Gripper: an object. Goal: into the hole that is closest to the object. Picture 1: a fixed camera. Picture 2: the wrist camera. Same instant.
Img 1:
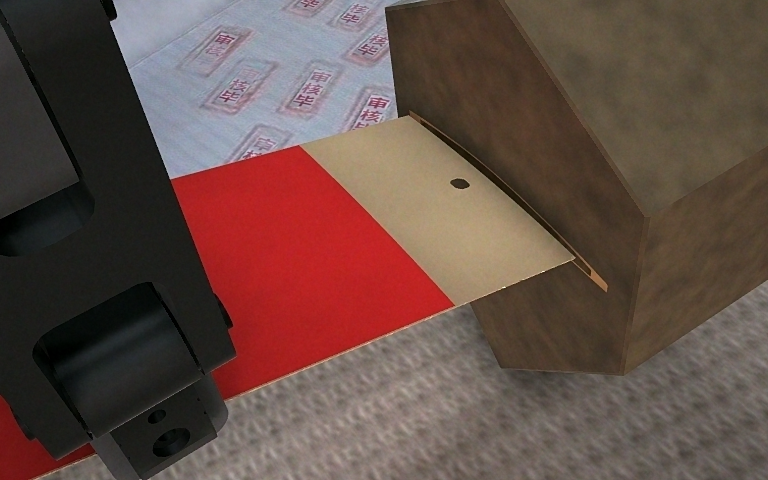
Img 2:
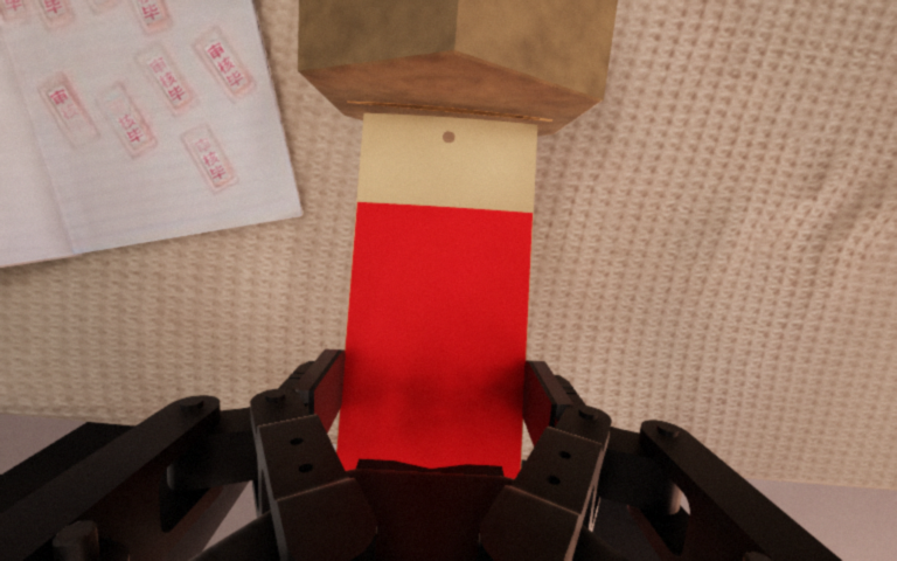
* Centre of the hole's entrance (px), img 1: (497, 185)
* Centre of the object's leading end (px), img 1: (485, 178)
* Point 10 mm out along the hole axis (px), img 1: (467, 201)
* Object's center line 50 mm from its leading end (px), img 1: (320, 232)
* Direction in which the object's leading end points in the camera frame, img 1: [0.83, -0.29, 0.47]
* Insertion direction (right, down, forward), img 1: [0.84, -0.46, 0.30]
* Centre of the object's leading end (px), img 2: (451, 117)
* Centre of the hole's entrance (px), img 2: (450, 109)
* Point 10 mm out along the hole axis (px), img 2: (448, 135)
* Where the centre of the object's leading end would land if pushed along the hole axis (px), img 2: (452, 106)
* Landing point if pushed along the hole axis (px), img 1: (498, 171)
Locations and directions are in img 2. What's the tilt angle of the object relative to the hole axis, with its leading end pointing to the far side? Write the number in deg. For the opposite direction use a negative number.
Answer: 14.1
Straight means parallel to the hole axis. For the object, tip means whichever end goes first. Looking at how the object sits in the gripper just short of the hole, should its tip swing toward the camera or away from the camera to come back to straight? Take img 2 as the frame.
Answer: Its tip should swing 14.1° toward the camera.
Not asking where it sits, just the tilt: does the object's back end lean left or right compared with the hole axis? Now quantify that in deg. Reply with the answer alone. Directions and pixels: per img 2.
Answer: Right, 0.8°
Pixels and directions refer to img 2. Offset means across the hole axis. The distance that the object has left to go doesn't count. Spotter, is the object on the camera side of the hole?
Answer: Yes
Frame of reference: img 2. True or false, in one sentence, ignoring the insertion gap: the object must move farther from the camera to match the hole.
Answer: True, it must move farther from the camera.
